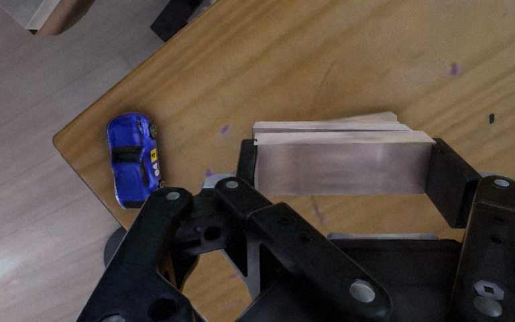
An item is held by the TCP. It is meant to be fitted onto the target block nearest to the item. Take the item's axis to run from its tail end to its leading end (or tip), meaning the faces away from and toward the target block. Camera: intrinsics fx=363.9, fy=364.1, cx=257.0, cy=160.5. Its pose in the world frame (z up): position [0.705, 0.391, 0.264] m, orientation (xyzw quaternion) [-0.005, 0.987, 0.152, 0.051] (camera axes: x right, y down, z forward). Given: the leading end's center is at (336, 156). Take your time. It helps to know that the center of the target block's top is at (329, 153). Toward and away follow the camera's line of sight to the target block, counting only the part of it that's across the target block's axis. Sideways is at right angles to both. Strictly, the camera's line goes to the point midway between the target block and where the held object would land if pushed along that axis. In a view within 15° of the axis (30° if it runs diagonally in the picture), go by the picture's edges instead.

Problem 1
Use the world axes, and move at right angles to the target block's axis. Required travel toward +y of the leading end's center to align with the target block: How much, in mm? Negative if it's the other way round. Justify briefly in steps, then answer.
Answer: Move to the right ≈ -2.6 mm, along [-0.94, -0.35, 0.00]
Move further from the camera ≈ -0.1 mm, along [-0.35, 0.94, 0.00]
y: -2.6 × -0.35 + -0.1 × 0.94 = 0.8 mm
So: 0.8
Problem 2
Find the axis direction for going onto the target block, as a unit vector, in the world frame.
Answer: [0.00, 0.00, -1.00]
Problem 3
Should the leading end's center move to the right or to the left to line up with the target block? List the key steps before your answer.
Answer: Leading end at (336, 156), target block at (329, 153)
Gap along the axis ≈ 7.5 mm
Pushed straight on, it lands at (334, 152)
Its miss has a component of 5.4 px to the right
Scale that way ≈ 2.11 px/mm
Offset = 5.4 / 2.11 = 2.6 mm
So: left
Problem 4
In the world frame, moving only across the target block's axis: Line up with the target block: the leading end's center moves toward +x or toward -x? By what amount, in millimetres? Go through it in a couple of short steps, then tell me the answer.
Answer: Move to the right ≈ -2.6 mm, along [-0.94, -0.35, 0.00]
Move further from the camera ≈ -0.1 mm, along [-0.35, 0.94, 0.00]
x: -2.6 × -0.94 + -0.1 × -0.35 = 2.5 mm
So: 2.5 mm +x
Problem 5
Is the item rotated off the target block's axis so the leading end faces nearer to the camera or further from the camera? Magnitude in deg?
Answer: 7 deg nearer
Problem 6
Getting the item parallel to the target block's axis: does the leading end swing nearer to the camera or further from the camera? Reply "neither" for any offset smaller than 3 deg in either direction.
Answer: further
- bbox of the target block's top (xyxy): [251, 126, 413, 180]
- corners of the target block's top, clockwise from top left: (251, 126), (413, 129), (407, 180), (252, 175)
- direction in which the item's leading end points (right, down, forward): [0.02, -0.40, 0.92]
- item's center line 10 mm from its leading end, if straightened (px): (338, 163)
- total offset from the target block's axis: 2.6 mm
